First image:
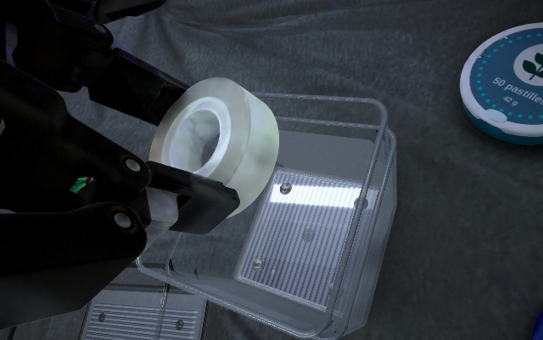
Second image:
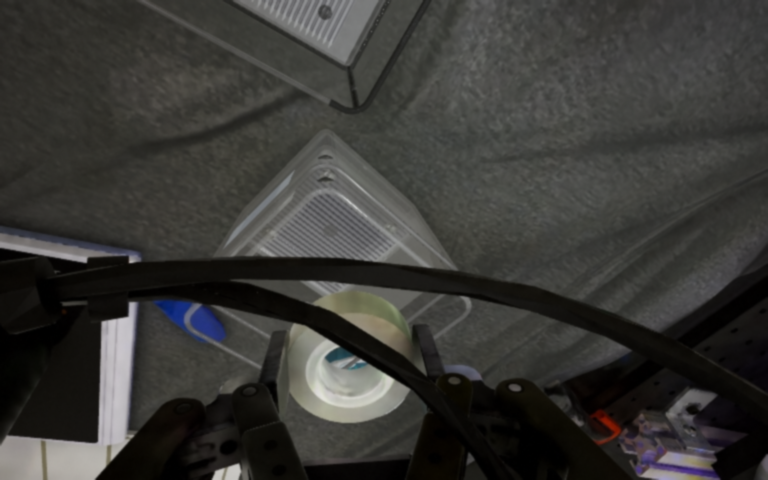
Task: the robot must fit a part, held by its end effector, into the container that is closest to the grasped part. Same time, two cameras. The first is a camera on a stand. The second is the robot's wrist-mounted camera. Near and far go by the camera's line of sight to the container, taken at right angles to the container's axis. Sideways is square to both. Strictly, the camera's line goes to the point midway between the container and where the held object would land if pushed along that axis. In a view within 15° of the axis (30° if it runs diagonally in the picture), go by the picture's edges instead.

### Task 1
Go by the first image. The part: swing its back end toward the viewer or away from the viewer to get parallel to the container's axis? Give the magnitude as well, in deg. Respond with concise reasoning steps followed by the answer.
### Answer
Leading end at (226, 156)
10 mm back along its center line: (209, 148)
If it were straight, that would be at (213, 144)
The difference has a component of 1.1 px away from the viewer
At about 1.8 px/mm, that's 1.1 / 1.8 = 0.6 mm
Its back end leans asin(0.6 / 10) = 3° that way, so its leading end points toward the viewer
=> toward, 3°
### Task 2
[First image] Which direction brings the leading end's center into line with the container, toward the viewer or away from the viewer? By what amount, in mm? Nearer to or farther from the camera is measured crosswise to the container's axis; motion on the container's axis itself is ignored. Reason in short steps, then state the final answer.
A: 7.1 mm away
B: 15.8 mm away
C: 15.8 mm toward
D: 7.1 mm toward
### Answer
The first image: leading end at (226, 156), container at (252, 188)
The second image: leading end at (350, 345), container at (331, 316)
Let g be the gap along the axis, d the offset away from the first image's camera, and s the offset downward in the first image
s ≈ -3.4 mm
In the first image it looks 16.7 mm out along the axis: 0.6 g + 0.8 d + 0.01 s = 16.7
In the second image it looks 12.8 mm out along the axis: 0.68 g - 0.28 d - 0.68 s = 12.8
Solving: g = 18.4 mm, d = 7.1 mm
=> D
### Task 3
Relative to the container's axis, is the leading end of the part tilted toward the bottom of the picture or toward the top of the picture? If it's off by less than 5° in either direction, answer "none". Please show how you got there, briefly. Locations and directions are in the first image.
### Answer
Leading end at (226, 156)
10 mm back along its center line: (209, 148)
If it were straight, that would be at (213, 144)
The difference has a component of 4.8 px toward the bottom of the picture
At about 2.52 px/mm, that's 4.8 / 2.52 = 1.9 mm
Its back end leans asin(1.9 / 10) = 11° that way, so its leading end points toward the top of the picture
=> up
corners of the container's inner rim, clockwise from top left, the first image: (210, 92), (386, 102), (317, 339), (133, 263)
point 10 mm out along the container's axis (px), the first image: (241, 179)
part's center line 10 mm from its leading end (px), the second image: (351, 358)
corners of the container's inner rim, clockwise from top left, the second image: (181, 324), (324, 186), (474, 308), (336, 408)
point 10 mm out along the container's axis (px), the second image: (332, 331)
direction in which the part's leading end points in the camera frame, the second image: [-0.09, -0.38, 0.92]
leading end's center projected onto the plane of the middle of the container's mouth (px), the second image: (348, 316)
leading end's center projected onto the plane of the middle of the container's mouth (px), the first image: (247, 174)
